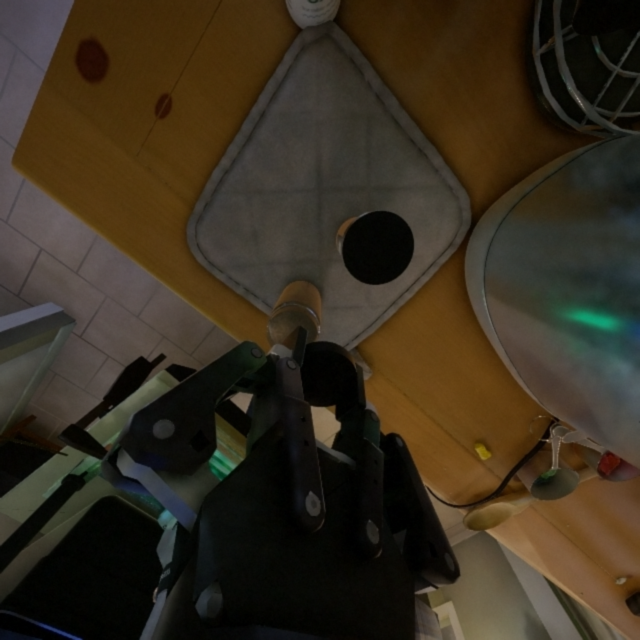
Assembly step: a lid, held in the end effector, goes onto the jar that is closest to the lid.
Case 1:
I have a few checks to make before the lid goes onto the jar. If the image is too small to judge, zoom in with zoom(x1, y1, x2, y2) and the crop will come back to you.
zoom(240, 230, 440, 430)
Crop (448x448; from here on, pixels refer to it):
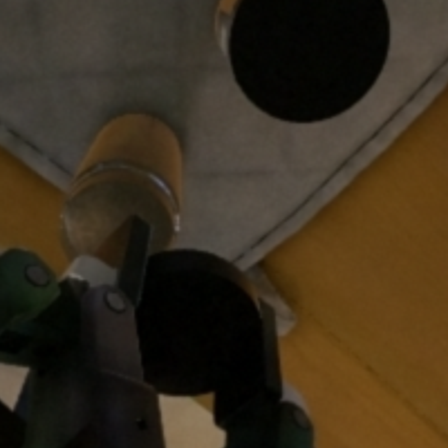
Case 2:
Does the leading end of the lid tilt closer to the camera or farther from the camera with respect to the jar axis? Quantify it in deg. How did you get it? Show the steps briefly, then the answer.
If it were straight, the lid would be seen about 33° from end-on
It's seen about 37° from end-on
Its back end leans 37 - 33 = 4° farther from the camera, so its leading end points closer to the camera
=> closer, 4°
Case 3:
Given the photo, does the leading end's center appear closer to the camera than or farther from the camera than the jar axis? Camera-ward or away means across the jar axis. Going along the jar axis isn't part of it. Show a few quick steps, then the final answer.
Leading end at [183, 313], jar at [116, 235]
Gap along the axis ≈ 17.9 mm
Pushed straight on, it lands at [183, 282]
Its miss has a component of 40.5 px farther from the camera
Scale that way ≈ 2.86 px/mm
Offset = 40.5 / 2.86 = 14.2 mm
=> farther
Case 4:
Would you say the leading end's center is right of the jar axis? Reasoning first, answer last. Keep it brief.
Leading end at [183, 313], jar at [116, 235]
Gap along the axis ≈ 17.9 mm
Pushed straight on, it lands at [183, 282]
Its miss has a component of 71.2 px right
Scale that way ≈ 3.2 px/mm
Offset = 71.2 / 3.2 = 22.2 mm
=> yes
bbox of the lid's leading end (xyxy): [107, 248, 258, 372]
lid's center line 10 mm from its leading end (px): [184, 336]
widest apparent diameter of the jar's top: 116 px
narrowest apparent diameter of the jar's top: 104 px
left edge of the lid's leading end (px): [107, 307]
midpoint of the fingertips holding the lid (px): [185, 278]
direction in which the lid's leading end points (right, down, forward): [-0.02, -0.42, 0.91]
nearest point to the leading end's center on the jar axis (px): [109, 261]
